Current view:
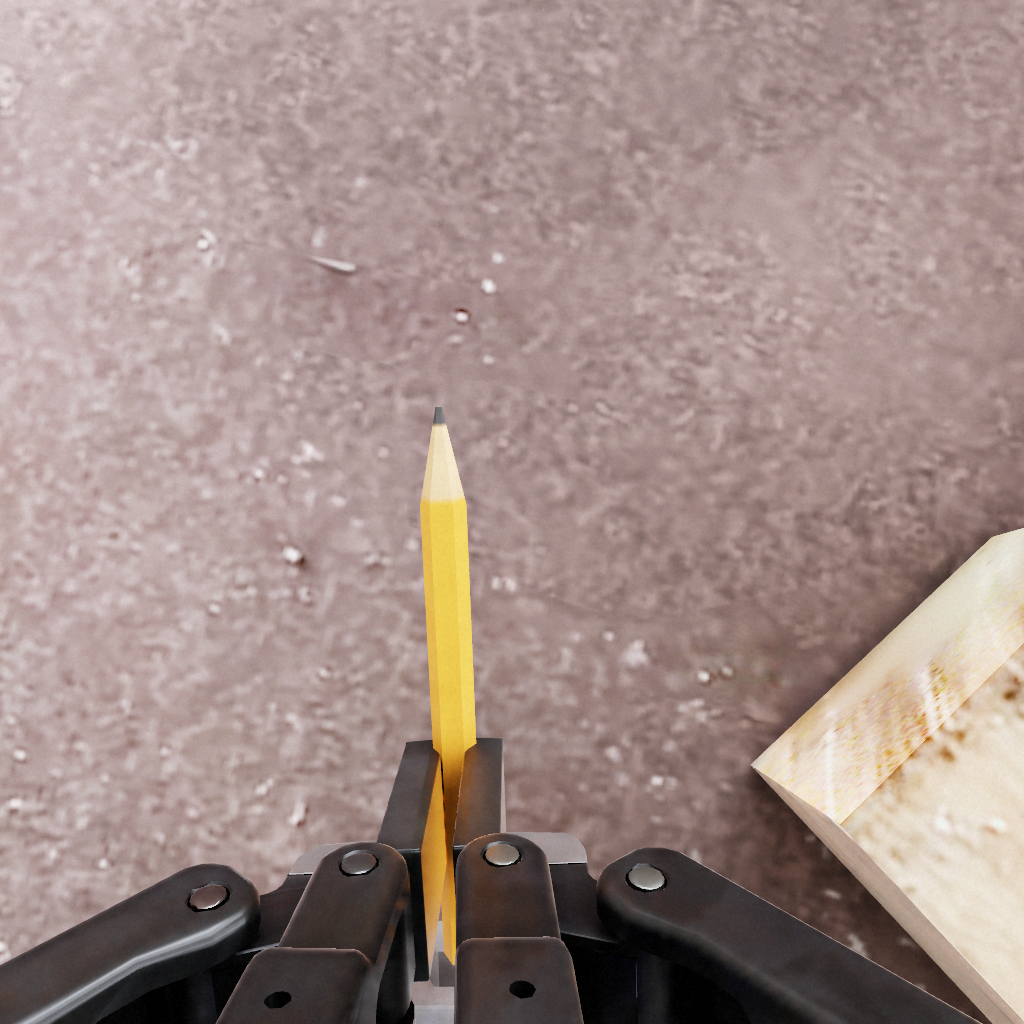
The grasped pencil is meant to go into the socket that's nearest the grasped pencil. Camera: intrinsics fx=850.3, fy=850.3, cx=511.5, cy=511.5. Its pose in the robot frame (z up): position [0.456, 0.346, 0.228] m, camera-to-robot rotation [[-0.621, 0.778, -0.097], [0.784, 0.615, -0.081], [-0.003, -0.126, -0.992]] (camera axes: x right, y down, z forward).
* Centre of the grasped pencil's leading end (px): [464, 951]
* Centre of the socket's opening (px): [449, 968]
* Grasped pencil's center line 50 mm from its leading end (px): [452, 708]
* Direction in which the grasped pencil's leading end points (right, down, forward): [0.03, 0.98, 0.21]
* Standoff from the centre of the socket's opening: 5.2 mm
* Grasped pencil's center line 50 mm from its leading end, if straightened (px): [458, 711]
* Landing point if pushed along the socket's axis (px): [465, 975]
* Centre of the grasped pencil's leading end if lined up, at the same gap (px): [448, 945]
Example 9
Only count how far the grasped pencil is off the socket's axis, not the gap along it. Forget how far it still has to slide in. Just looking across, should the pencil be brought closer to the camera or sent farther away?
farther away
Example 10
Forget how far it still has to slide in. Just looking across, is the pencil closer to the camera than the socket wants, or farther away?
closer
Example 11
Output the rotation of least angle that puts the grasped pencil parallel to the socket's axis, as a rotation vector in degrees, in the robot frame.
[-1, 1, -1]
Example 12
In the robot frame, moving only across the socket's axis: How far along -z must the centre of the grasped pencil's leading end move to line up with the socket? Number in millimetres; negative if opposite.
1.5
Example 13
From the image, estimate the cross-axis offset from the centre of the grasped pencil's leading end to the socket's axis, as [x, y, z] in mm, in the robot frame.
[1.5, -2.9, -1.5]
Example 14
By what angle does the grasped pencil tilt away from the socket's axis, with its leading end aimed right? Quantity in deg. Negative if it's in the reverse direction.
1
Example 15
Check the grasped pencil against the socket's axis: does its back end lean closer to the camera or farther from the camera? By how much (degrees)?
Farther, 2°
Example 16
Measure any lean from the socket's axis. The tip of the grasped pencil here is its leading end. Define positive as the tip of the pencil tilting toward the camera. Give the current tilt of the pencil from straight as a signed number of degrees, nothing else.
2
